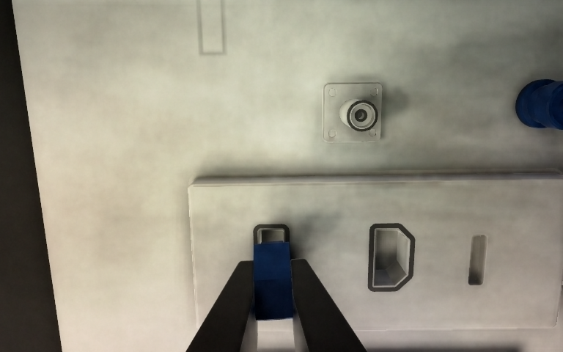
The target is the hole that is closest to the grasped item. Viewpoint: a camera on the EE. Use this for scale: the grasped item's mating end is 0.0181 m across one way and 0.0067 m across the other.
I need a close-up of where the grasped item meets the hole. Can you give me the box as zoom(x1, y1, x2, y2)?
zoom(200, 162, 390, 352)
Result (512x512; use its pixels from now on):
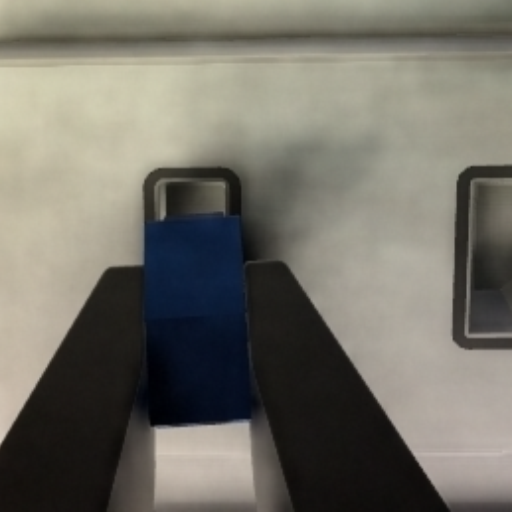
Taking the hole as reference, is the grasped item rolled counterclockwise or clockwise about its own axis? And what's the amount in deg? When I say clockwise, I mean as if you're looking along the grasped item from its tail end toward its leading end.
counterclockwise, 3°
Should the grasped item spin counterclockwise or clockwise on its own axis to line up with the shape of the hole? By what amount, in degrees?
clockwise, 3°
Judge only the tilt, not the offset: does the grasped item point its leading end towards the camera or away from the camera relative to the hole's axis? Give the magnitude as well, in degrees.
away, 11°
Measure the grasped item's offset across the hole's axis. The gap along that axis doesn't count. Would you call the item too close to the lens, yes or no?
No
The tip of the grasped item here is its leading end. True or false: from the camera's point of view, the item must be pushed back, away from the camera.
False
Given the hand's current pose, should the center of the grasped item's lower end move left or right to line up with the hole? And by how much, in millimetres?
left, 1 mm
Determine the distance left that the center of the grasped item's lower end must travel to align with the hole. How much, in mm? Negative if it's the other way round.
+1
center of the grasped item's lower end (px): [199, 294]
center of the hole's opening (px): [193, 262]
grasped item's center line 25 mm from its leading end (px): [197, 367]
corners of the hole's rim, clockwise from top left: [158, 182], [225, 182], [227, 339], [162, 340]
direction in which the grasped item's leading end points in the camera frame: [-0.01, -0.03, 1.00]
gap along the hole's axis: 4 mm
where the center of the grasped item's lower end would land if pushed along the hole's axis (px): [200, 277]
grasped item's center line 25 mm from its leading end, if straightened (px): [193, 416]
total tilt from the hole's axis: 11°
